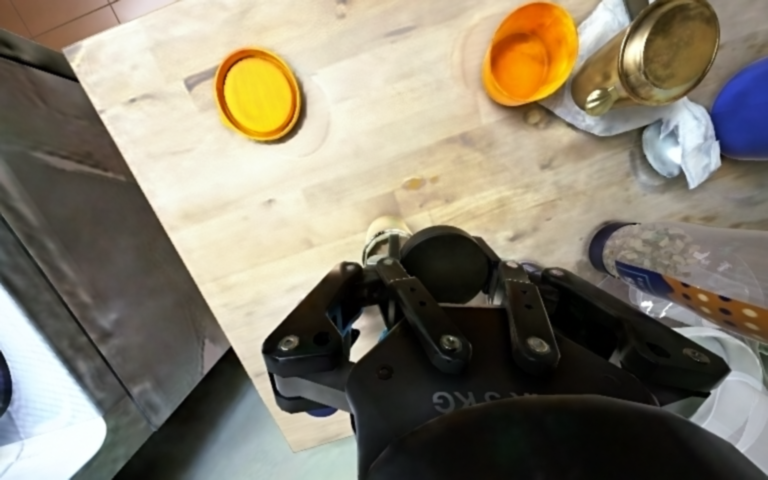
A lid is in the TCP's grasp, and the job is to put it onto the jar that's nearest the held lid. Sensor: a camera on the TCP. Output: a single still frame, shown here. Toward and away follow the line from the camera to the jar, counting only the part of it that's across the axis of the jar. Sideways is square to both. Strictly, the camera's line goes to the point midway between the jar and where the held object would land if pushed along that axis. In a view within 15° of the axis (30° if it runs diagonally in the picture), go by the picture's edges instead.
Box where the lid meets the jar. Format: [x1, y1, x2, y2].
[310, 150, 570, 410]
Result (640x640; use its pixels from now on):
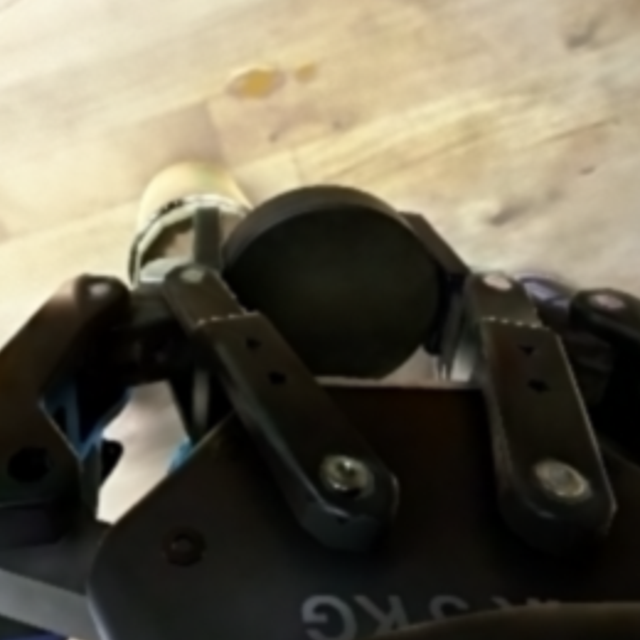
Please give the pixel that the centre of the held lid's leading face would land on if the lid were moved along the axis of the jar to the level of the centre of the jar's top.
(293, 247)
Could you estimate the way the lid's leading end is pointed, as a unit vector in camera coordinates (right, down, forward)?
[0.04, -0.38, 0.92]
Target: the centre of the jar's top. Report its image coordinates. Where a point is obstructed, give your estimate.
(206, 280)
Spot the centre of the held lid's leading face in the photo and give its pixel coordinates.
(317, 280)
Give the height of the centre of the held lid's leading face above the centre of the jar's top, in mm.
29 mm
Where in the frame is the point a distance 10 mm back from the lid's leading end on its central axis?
(324, 301)
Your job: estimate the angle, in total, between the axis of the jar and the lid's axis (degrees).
10 deg
